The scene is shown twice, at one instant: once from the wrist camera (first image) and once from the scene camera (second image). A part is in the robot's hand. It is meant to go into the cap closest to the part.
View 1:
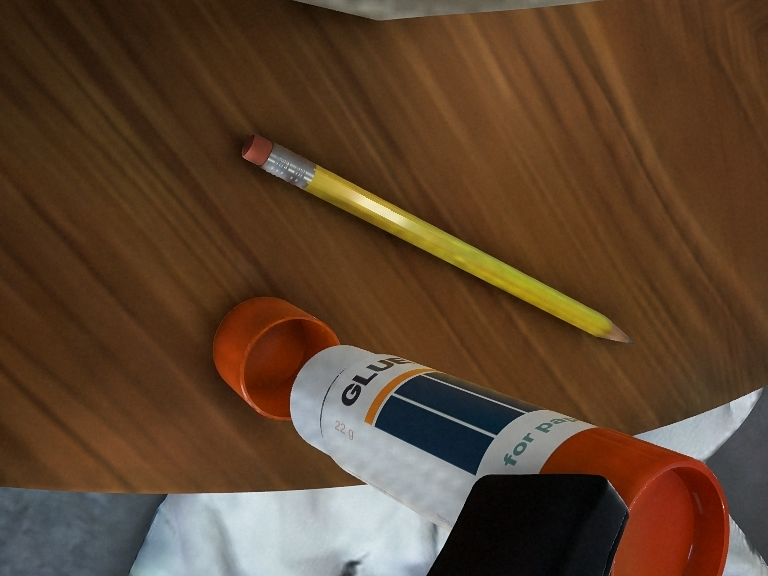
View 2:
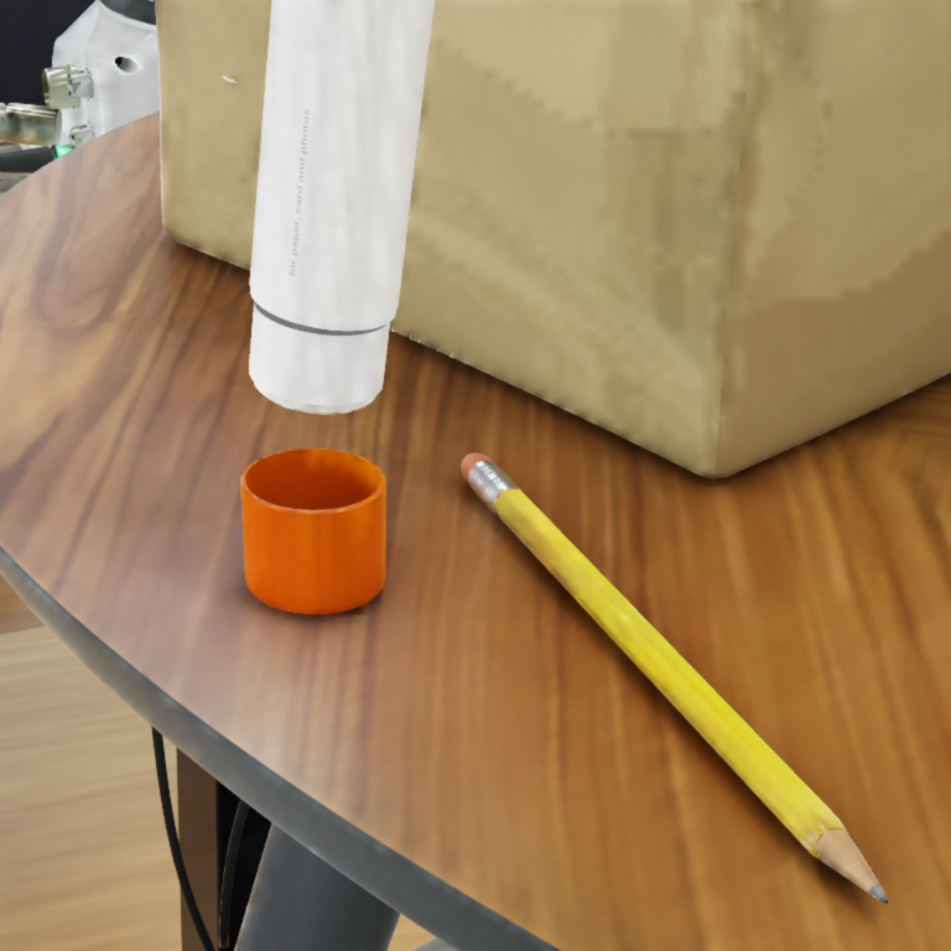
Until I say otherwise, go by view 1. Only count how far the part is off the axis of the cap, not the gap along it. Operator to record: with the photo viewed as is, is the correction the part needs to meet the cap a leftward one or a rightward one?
Leftward

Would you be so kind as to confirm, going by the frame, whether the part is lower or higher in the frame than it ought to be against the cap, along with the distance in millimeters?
Lower, 1.1 mm

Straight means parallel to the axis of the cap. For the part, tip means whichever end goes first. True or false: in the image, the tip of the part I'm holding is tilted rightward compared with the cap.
False

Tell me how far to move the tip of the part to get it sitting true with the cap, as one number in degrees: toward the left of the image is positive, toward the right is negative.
-4°

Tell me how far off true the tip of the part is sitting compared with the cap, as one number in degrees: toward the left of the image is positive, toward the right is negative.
4°

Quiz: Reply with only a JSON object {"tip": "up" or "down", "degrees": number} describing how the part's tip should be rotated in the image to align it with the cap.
{"tip": "up", "degrees": 5}
